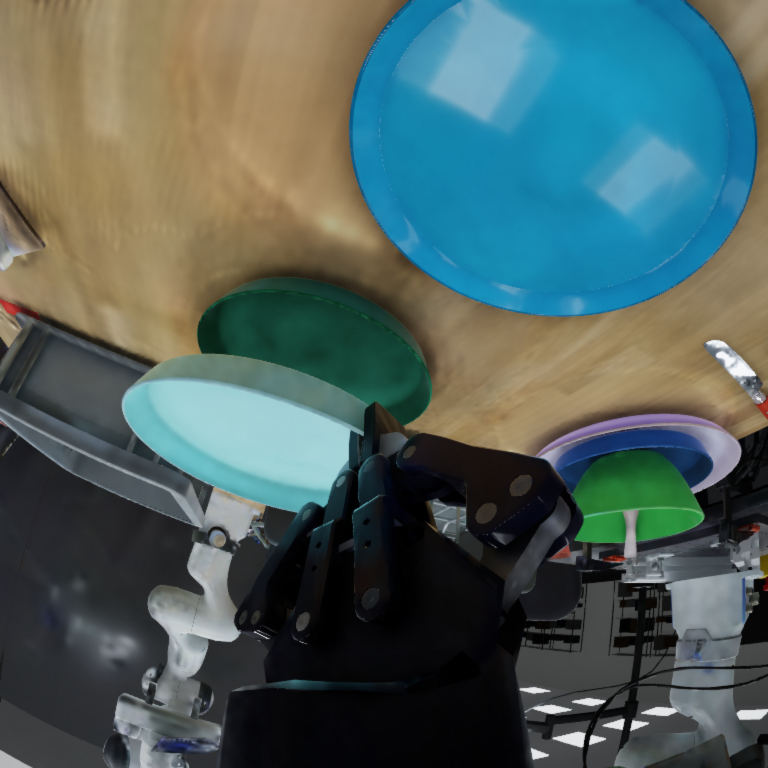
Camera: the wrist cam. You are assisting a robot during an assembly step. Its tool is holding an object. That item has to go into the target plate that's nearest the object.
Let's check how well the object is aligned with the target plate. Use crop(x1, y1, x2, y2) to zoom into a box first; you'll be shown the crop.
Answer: crop(10, 140, 470, 600)
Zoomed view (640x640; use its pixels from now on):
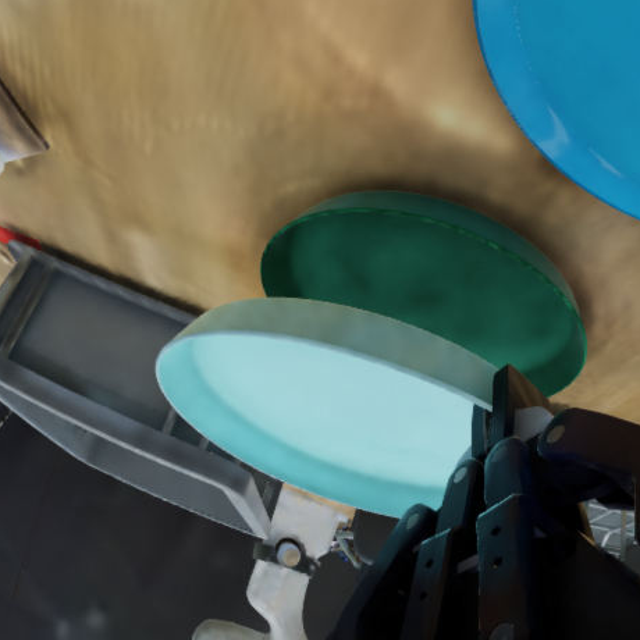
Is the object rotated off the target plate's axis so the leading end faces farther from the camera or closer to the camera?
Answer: Farther
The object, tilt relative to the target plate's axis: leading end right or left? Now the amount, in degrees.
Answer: Left, 0.8°
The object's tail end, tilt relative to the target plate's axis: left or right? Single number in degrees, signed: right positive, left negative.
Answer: 0.8
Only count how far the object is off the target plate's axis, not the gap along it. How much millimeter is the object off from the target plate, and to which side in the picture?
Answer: 10.5 mm to the left
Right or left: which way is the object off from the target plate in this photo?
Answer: It's off to the left.
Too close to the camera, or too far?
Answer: Too close.
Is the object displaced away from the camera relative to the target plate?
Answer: No
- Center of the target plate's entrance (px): (416, 330)
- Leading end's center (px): (367, 413)
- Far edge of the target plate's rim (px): (395, 390)
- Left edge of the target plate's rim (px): (262, 277)
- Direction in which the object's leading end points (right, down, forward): [0.15, -0.82, 0.55]
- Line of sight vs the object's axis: 67.8°
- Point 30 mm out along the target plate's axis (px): (401, 379)
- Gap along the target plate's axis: 63.1 mm
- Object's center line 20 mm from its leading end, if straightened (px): (354, 454)
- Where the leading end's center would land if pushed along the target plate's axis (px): (406, 298)
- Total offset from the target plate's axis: 29.6 mm
